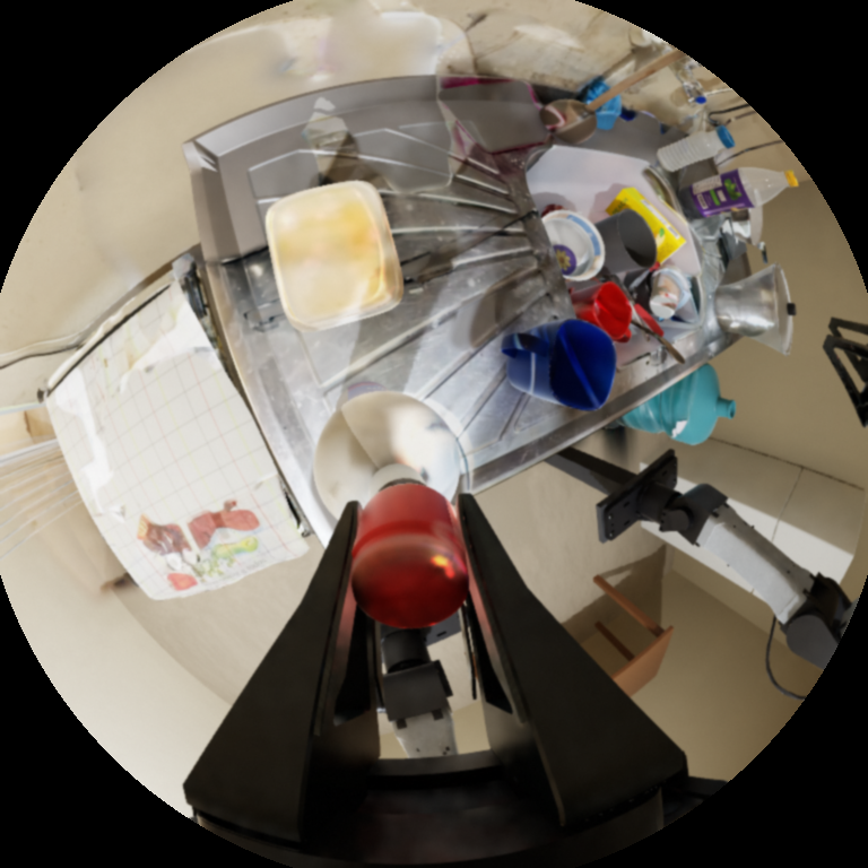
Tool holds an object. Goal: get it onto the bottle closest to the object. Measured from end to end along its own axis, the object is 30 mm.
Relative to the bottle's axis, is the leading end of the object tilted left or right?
right
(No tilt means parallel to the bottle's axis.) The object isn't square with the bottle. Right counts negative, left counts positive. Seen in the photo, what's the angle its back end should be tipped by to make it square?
-10°
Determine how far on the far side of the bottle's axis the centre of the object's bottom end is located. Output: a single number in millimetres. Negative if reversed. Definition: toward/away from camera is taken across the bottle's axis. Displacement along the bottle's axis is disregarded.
-3.7
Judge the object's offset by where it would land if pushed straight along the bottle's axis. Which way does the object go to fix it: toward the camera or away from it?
Away from the camera, 3.7 mm.
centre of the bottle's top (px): [403, 508]
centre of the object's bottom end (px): [409, 525]
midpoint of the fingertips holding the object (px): [407, 513]
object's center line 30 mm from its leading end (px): [411, 596]
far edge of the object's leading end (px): [423, 561]
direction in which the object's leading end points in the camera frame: [-0.08, -0.24, 0.97]
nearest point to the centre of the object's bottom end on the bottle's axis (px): [414, 534]
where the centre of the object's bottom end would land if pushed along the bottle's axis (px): [398, 499]
